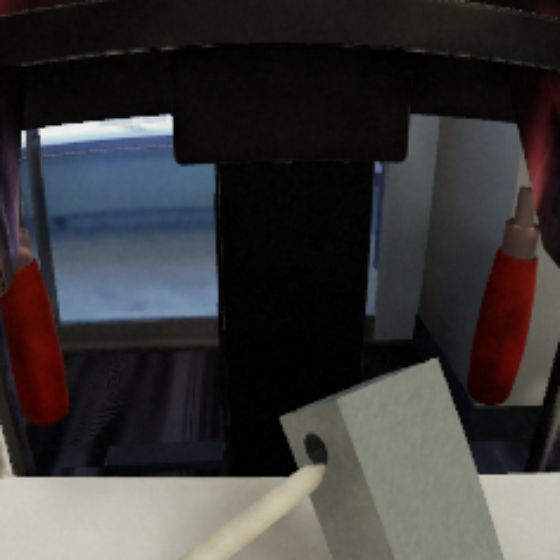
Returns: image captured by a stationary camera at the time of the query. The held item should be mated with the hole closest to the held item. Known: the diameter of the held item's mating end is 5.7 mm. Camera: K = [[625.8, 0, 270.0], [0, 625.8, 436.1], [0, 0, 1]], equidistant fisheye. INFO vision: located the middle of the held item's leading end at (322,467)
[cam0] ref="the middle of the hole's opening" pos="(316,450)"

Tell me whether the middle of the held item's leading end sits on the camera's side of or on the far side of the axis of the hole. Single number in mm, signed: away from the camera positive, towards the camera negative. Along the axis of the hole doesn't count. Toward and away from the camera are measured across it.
-2.3
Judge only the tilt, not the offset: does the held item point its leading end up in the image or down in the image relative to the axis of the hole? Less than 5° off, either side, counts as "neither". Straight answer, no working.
Up
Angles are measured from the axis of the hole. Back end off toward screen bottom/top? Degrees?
Toward screen bottom, 8.6°
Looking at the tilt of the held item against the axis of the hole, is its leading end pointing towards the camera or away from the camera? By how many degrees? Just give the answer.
10.8° away
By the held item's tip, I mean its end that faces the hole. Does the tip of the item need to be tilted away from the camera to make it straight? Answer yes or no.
no
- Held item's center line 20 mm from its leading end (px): (265,511)
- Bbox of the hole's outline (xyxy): [304, 432, 328, 467]
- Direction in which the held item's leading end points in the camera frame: [0.64, -0.42, 0.65]
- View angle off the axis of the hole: 57.5°
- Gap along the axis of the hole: 1.9 mm
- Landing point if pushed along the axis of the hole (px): (328,464)
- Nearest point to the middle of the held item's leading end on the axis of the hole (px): (309,453)
